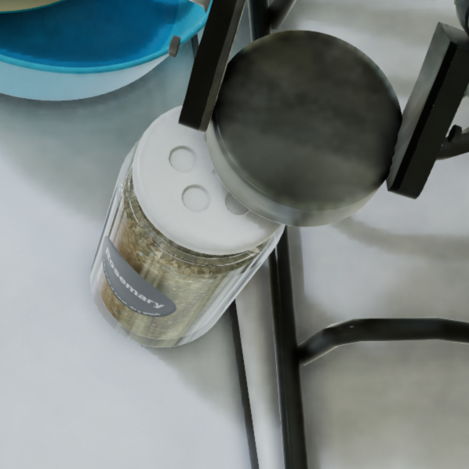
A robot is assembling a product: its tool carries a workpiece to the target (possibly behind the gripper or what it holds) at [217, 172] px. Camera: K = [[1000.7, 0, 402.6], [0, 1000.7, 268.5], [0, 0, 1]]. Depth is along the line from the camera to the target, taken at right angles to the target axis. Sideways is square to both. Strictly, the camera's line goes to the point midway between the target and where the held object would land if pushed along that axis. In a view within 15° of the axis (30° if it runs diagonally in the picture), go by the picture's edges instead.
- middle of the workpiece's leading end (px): (299,139)
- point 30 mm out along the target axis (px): (246,117)
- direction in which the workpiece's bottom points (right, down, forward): [-0.28, 0.26, 0.92]
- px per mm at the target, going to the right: 4.3
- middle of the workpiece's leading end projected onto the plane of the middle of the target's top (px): (293,149)
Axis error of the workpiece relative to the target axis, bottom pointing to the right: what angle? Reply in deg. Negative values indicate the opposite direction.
3
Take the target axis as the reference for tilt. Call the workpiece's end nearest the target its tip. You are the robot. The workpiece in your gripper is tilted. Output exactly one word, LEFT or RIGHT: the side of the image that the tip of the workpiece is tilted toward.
RIGHT
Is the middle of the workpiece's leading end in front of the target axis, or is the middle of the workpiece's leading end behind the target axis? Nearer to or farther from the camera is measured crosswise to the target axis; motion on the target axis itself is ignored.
behind
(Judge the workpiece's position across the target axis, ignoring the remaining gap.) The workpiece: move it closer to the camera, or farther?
Closer
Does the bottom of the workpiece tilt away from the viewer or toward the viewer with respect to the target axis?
away
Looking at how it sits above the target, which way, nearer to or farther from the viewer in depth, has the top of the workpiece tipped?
Toward the viewer
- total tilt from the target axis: 6 deg
